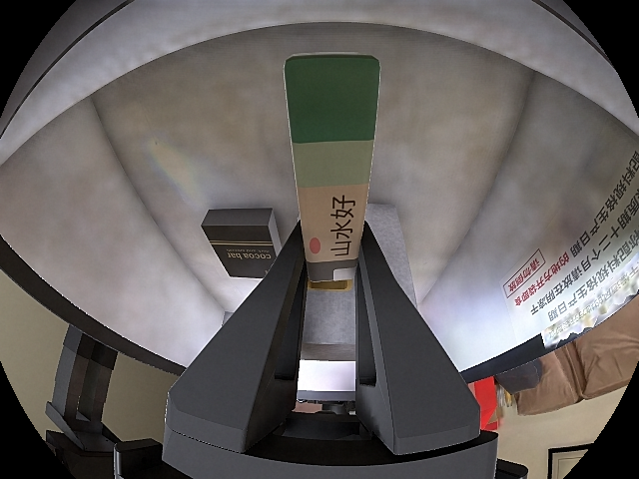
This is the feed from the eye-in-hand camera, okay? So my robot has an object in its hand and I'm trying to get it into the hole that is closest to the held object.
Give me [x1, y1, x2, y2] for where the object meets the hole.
[190, 140, 420, 370]
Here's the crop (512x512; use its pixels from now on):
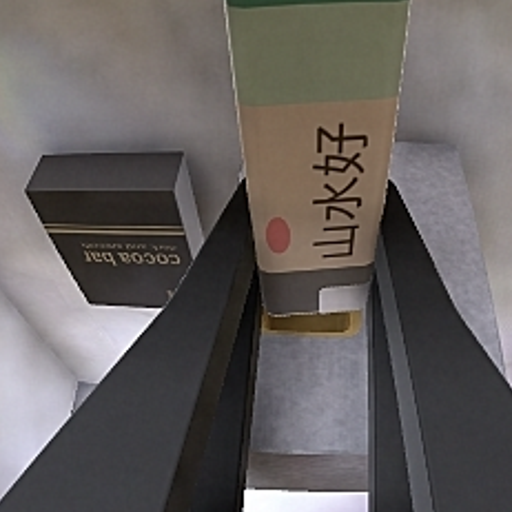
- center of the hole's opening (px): (306, 310)
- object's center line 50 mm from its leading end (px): (317, 80)
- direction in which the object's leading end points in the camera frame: [0.03, 0.65, 0.76]
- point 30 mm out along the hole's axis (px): (306, 228)
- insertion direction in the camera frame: [0.03, 0.64, 0.76]
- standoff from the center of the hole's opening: 17 mm
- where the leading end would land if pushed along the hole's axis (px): (314, 336)

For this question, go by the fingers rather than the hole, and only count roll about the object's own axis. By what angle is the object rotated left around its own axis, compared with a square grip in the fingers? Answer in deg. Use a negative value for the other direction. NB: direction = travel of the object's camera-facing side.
-8

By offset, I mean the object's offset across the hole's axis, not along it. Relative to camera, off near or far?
Near

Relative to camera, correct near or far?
Far

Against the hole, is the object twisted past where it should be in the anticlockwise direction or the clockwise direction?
anticlockwise

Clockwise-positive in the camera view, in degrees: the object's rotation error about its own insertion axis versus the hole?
-7°

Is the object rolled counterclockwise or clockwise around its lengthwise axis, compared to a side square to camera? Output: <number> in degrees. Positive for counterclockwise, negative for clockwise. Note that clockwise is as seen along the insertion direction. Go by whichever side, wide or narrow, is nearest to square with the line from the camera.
7
